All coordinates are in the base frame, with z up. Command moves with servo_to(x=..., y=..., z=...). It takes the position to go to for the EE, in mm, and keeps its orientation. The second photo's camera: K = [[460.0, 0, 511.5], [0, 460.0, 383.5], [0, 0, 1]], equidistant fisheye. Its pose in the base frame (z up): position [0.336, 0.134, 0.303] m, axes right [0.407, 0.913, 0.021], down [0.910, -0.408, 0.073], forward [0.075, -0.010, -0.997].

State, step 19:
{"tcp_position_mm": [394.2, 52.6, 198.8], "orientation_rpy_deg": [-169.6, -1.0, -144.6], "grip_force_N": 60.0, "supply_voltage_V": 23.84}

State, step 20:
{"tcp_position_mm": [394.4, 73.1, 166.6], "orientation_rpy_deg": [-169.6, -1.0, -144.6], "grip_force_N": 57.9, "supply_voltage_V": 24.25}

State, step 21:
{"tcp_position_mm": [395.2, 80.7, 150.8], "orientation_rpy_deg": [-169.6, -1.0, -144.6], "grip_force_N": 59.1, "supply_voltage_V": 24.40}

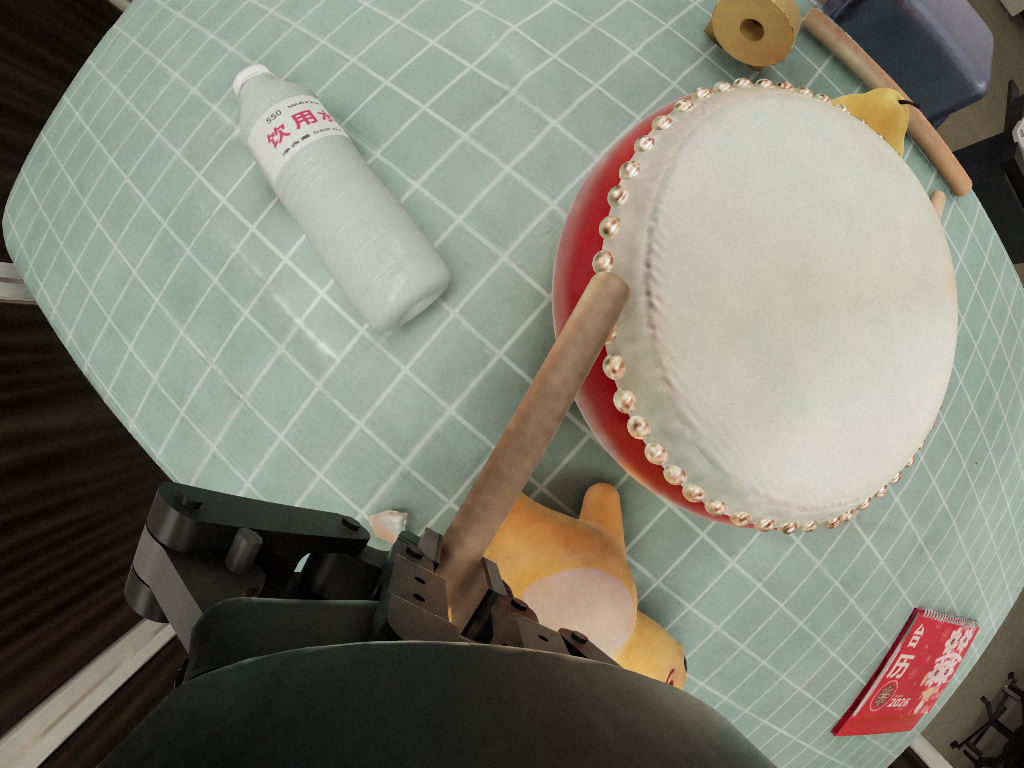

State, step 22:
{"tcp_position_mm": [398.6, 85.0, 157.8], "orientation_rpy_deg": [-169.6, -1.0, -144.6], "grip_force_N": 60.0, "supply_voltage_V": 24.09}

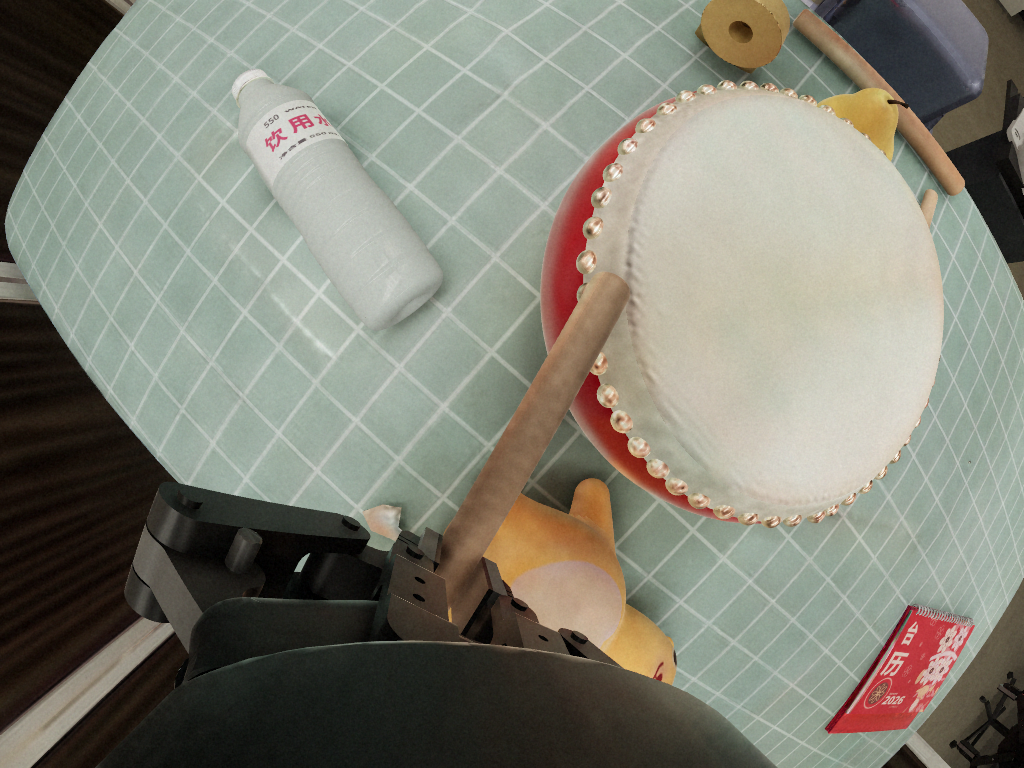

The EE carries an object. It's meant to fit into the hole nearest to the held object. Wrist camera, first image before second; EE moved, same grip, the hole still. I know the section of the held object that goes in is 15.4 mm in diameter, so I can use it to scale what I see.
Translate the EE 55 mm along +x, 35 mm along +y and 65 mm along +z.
servo_to(x=453.6, y=120.0, z=222.8)
